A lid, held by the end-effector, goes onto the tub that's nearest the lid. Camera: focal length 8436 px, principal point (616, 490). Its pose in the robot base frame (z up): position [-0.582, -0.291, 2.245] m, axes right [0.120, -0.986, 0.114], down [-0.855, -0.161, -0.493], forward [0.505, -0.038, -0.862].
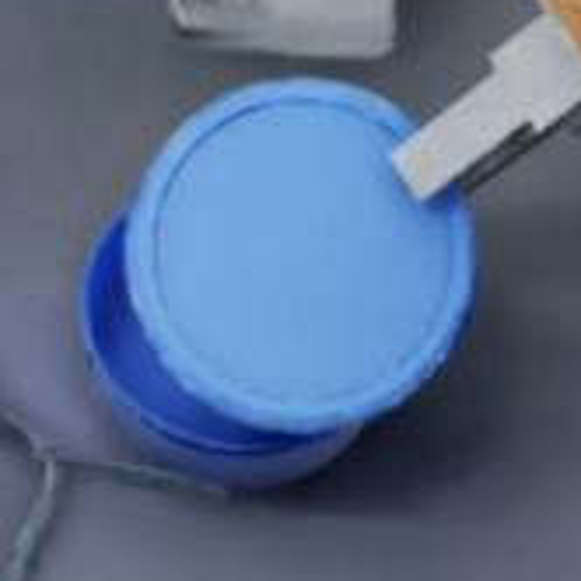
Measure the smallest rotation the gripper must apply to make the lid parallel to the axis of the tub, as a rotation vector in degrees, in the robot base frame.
[-2, 11, 0]

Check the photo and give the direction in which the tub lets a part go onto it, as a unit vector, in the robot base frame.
[0.00, 0.00, -1.00]

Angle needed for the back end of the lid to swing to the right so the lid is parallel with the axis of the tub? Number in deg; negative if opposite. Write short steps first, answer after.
Leading end at (300, 259)
10 mm back along its center line: (303, 246)
If it were straight, that would be at (303, 239)
The difference has a component of 1.1 px to the right
At about 3.72 px/mm, that's 1.1 / 3.72 = 0.3 mm
Its back end leans asin(0.3 / 10) = 2° that way, so its leading end points to the left
Answer: -2

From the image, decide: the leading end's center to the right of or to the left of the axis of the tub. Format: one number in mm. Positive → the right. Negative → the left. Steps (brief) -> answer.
Leading end at (300, 259), tub at (242, 305)
Gap along the axis ≈ 23.0 mm
Pushed straight on, it lands at (293, 302)
Its miss has a component of 50.1 px to the right
Scale that way ≈ 3.68 px/mm
Offset = 50.1 / 3.68 = 13.6 mm
Answer: 13.6

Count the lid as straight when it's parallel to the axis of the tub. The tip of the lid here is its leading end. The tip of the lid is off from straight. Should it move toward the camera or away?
toward

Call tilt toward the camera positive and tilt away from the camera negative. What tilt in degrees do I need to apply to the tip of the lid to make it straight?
+11°

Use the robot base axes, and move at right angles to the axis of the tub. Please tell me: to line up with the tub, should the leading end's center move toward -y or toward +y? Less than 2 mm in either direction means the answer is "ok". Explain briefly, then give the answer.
Move to the right ≈ -13.6 mm, along [0.01, -1.00, 0.00]
Move away from the viewer ≈ -3.3 mm, along [1.00, 0.01, 0.00]
y: -13.6 × -1.0 + -3.3 × 0.01 = 13.6 mm
Answer: +y

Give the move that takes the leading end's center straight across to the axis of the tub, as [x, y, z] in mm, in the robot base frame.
[-3.4, 13.6, 0.0]

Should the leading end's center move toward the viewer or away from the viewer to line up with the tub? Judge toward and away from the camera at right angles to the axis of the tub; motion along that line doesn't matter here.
Toward

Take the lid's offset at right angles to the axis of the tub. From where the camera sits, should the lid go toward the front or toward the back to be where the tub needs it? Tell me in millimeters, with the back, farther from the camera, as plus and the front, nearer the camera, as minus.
-3.3 mm
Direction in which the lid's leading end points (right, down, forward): [-0.12, 0.32, 0.94]
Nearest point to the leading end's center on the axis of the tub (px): (248, 261)
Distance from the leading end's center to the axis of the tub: 14.0 mm
